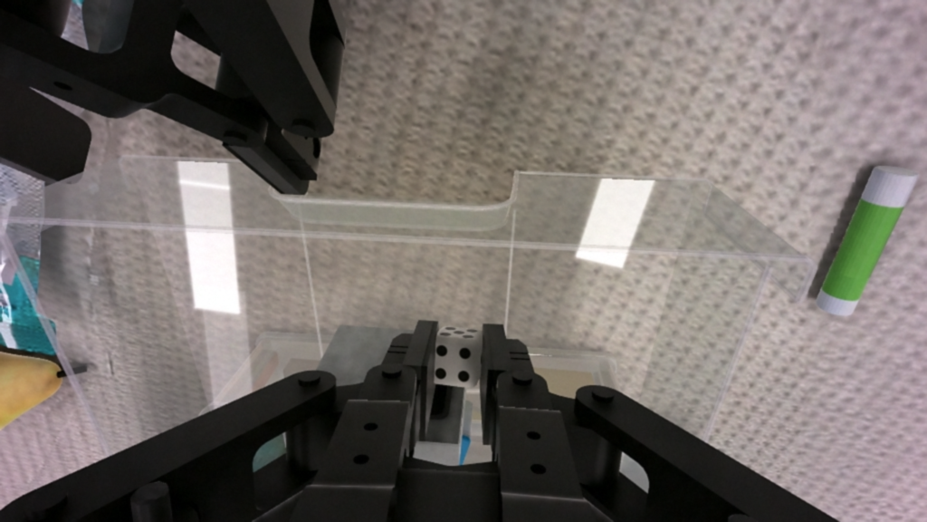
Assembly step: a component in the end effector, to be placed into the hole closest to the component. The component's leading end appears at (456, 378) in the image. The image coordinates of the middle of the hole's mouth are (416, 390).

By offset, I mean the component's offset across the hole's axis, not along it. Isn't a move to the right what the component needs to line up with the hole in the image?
No
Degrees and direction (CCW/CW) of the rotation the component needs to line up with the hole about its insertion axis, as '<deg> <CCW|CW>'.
7 CCW
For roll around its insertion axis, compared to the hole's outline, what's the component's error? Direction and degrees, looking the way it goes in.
Clockwise 7°
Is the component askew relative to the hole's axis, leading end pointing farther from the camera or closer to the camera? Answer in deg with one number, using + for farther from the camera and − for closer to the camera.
-21
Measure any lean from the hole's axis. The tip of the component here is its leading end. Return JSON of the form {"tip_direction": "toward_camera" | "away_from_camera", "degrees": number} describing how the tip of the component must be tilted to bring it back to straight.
{"tip_direction": "away_from_camera", "degrees": 21}
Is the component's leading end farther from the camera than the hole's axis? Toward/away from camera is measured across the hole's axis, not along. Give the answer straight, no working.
no
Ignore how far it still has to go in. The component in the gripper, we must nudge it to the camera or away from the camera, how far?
Away from the camera, 1.2 mm.
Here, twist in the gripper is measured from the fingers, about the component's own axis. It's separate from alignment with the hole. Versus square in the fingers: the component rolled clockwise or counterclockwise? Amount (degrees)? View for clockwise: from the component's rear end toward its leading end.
10 degrees clockwise
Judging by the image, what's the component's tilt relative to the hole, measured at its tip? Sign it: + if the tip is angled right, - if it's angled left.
-2°
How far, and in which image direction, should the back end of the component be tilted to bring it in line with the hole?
2° to the left
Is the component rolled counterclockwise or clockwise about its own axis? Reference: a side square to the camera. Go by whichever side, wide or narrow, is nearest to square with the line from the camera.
clockwise
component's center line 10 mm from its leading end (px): (458, 349)
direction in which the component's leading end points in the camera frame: [-0.05, 0.99, 0.12]
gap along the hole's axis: 5.7 mm
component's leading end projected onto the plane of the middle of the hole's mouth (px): (456, 391)
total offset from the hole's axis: 13.6 mm
